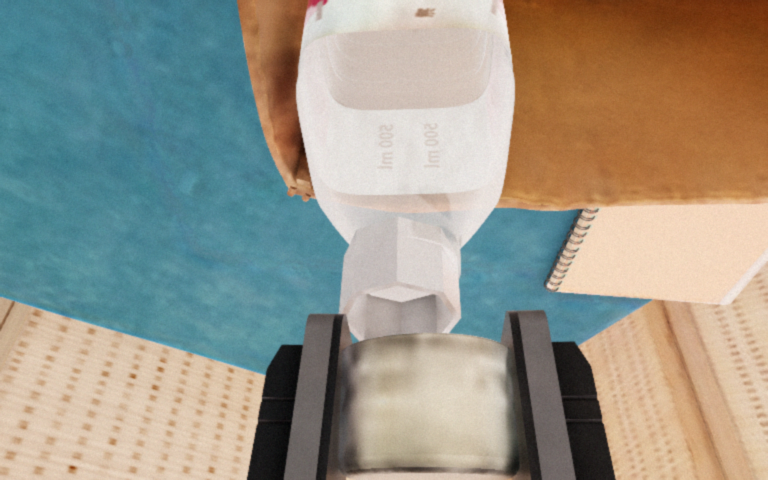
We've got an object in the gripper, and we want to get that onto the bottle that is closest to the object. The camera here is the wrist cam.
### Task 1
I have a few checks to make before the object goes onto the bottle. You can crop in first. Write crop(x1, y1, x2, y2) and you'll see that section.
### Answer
crop(220, 30, 670, 480)
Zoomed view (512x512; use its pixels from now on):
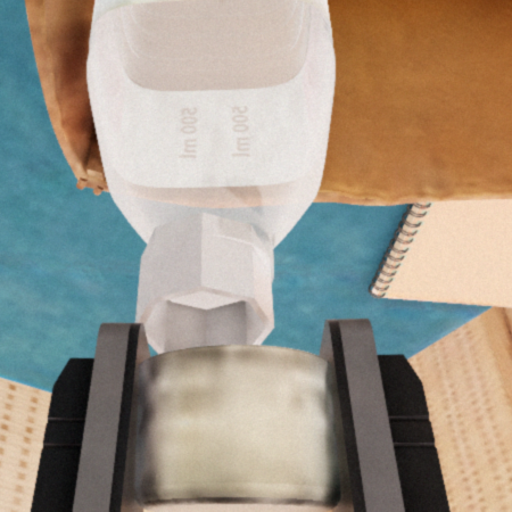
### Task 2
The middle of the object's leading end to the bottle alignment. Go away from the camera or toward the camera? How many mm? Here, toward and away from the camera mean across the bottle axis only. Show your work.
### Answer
Leading end at (233, 371), bottle at (204, 328)
Gap along the axis ≈ 14.7 mm
Pushed straight on, it lands at (231, 299)
Its miss has a component of 28.2 px toward the camera
Scale that way ≈ 3.11 px/mm
Offset = 28.2 / 3.11 = 9.1 mm
Answer: 9.1 mm away
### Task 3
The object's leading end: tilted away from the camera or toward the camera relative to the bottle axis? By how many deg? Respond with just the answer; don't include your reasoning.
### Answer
16° toward
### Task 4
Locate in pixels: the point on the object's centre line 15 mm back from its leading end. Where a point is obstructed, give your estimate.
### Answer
(235, 466)
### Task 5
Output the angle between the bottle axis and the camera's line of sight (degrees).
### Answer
56
